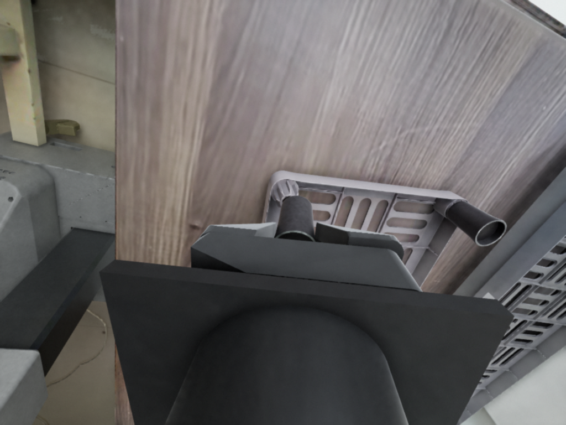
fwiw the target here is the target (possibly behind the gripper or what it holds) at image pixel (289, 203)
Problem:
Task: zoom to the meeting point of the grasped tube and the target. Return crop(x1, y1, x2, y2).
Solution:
crop(240, 170, 340, 270)
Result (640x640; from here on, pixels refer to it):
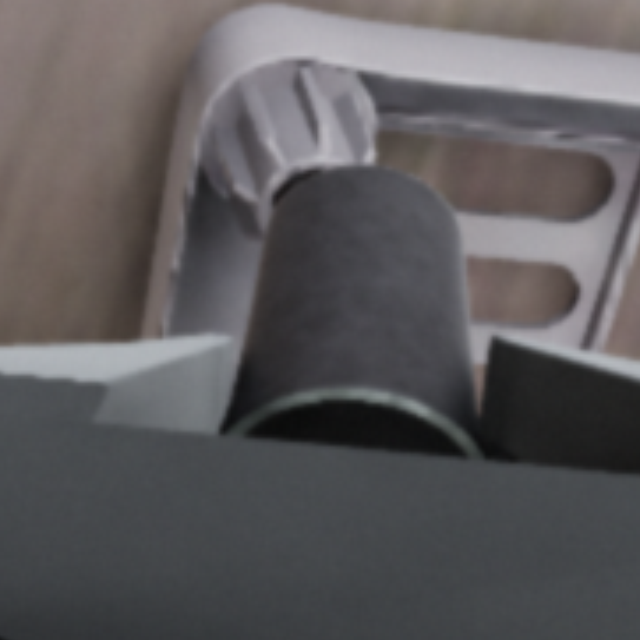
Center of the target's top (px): (316, 212)
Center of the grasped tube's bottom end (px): (364, 238)
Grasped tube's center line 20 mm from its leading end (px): (357, 355)
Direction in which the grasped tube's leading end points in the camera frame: [0.08, -0.63, 0.77]
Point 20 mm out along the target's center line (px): (346, 298)
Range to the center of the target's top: 19.6 cm
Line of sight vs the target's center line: 30°
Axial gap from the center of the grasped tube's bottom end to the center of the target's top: 10.9 mm
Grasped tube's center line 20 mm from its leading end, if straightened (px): (400, 331)
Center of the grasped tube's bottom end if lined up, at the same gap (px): (332, 257)
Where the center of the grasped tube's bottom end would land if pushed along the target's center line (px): (347, 194)
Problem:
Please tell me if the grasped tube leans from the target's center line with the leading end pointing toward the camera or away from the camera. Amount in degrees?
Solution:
4° toward
